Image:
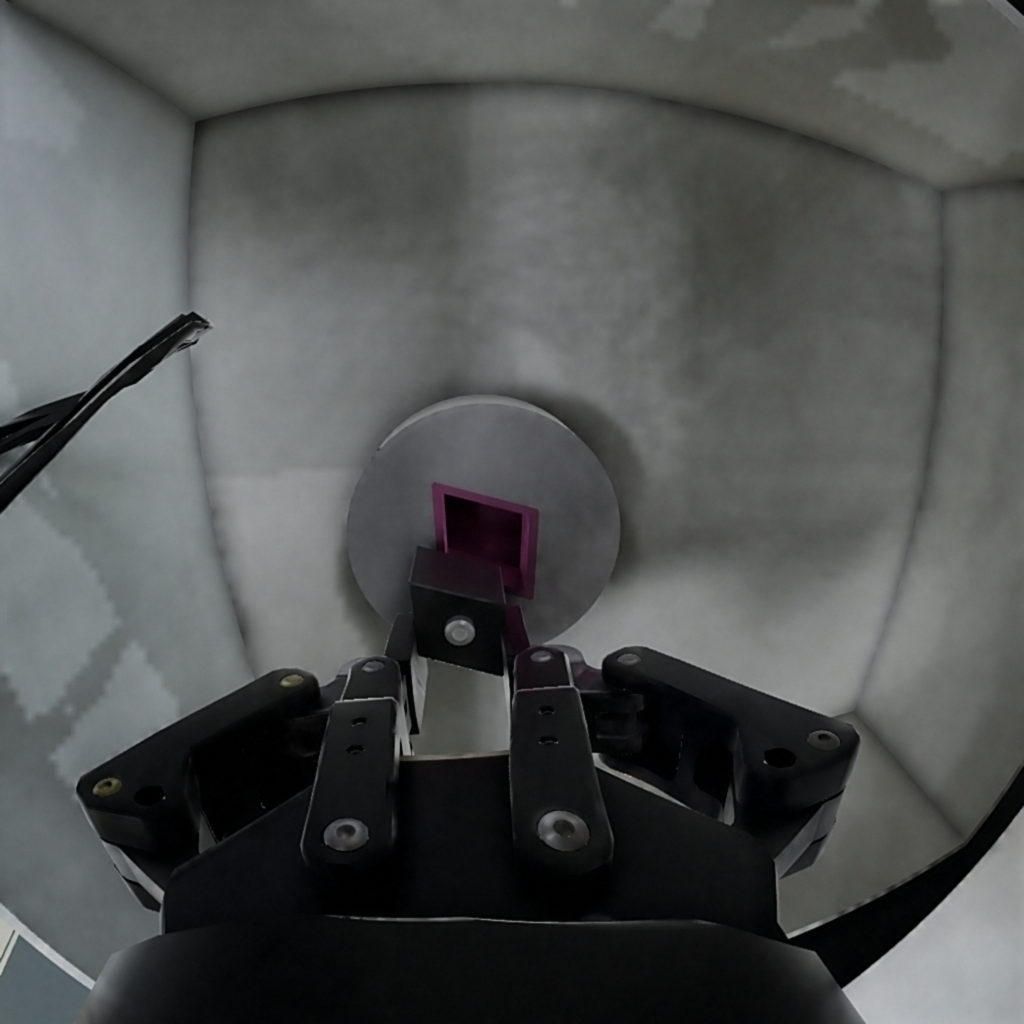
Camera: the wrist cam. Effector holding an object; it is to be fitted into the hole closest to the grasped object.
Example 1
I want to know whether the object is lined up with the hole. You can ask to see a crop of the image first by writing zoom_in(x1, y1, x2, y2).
zoom_in(250, 450, 560, 760)
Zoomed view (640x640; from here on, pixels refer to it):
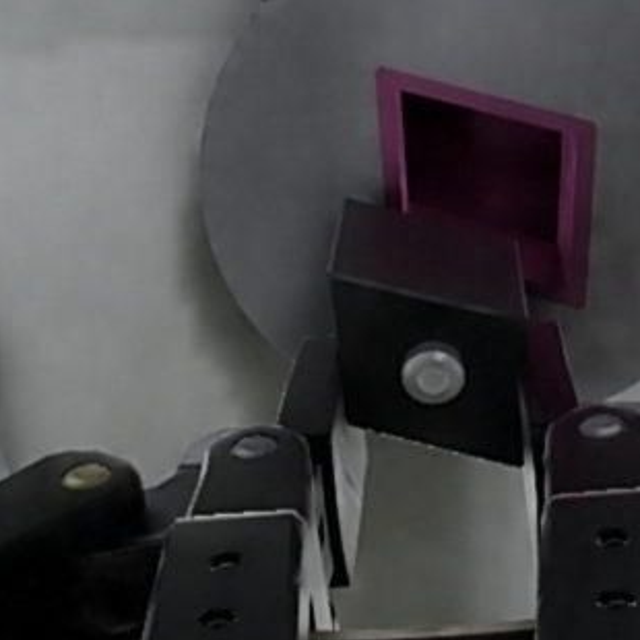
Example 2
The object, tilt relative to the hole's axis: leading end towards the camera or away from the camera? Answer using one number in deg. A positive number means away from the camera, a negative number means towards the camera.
1
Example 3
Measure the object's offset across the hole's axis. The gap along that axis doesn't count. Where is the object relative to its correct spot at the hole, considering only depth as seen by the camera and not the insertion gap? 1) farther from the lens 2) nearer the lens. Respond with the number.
1
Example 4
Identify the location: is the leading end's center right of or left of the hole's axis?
Left
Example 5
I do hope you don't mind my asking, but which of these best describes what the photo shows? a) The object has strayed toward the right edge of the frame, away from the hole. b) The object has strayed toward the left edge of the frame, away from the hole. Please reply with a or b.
b
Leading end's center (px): [430, 290]
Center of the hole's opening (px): [485, 194]
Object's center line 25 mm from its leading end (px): [429, 379]
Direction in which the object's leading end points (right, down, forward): [-0.09, -0.32, 0.94]
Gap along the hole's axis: 4.2 mm
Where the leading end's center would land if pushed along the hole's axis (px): [430, 277]
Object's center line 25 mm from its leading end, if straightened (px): [431, 381]
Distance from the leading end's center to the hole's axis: 16.3 mm
